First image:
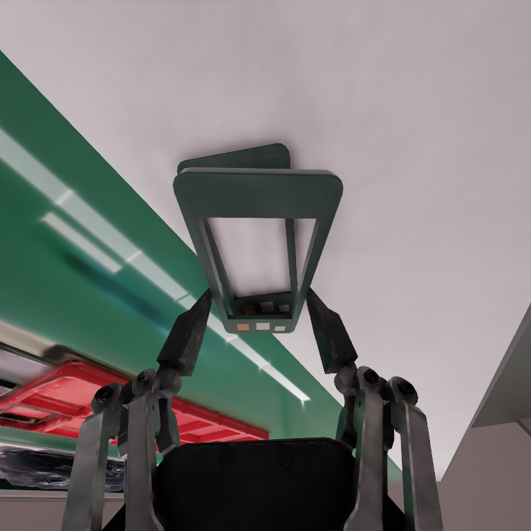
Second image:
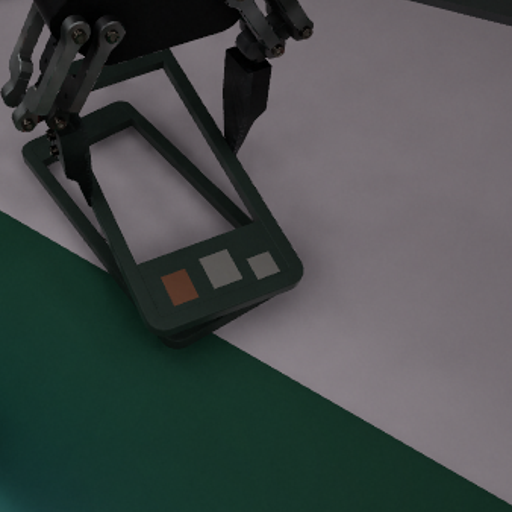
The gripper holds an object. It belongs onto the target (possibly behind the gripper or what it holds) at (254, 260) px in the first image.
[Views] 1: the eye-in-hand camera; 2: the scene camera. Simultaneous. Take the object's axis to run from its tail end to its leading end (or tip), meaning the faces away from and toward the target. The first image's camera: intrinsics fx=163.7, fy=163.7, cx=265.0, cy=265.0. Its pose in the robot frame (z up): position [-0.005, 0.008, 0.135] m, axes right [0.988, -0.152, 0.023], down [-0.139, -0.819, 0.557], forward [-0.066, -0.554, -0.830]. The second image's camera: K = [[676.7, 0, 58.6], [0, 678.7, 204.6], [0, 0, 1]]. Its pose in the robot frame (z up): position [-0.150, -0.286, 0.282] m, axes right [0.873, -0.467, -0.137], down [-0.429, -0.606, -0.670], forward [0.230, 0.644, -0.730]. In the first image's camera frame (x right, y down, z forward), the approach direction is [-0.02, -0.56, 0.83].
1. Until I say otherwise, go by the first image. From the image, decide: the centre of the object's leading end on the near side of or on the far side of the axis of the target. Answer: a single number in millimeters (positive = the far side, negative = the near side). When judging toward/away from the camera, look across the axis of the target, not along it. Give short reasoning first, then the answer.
The first image: leading end at (259, 283), target at (254, 260)
The second image: leading end at (156, 171), target at (144, 200)
Let g be the gap along the axis, d the offset away from the first image's camera, and s the offset to the right in the first image
s ≈ 5.7 mm
In the first image it looks 18.4 mm out along the axis: 0.53 g + 0.85 d - 0.03 s = 18.4
In the second image it looks 14.4 mm out along the axis: 0.68 g - 0.7 d + 0.23 s = 14.4
Solving: g = 25.4 mm, d = 6.0 mm
Answer: +6.0
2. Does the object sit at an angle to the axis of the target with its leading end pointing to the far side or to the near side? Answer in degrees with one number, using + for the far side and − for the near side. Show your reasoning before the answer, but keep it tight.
Leading end at (259, 283)
10 mm back along its center line: (259, 294)
If it were straight, that would be at (259, 292)
The difference has a component of 2.0 px to the far side
At about 0.97 px/mm, that's 2.0 / 0.97 = 2.1 mm
Its tail end leans asin(2.1 / 10) = 12° that way, so its leading end points to the near side
Answer: -12
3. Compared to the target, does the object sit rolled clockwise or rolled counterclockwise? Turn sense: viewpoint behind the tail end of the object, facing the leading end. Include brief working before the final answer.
Across its leading end, its midline runs from (211, 283) to (307, 283)
Matched to the target, that would run from (214, 288) to (308, 278)
So it's rolled about 10° clockwise
Answer: clockwise
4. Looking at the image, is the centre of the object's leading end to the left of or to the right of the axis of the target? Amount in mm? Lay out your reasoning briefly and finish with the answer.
Leading end at (259, 283), target at (254, 260)
Gap along the axis ≈ 25.5 mm
Pushed straight on, it lands at (260, 265)
Its miss has a component of 6.2 px right
Scale that way ≈ 1.08 px/mm
Offset = 6.2 / 1.08 = 5.7 mm
Answer: 5.7 mm right
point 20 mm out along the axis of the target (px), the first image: (253, 273)
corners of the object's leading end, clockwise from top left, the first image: (171, 166), (344, 170), (293, 327), (226, 327)
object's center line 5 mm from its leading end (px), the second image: (156, 165)
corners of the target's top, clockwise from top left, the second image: (16, 145), (124, 95), (307, 270), (172, 347)
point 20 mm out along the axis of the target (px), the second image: (142, 174)
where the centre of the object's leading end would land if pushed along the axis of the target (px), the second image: (158, 204)
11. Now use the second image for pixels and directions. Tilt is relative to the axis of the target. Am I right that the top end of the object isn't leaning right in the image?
No
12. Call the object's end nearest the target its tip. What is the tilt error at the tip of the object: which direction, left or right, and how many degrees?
Left, 4°
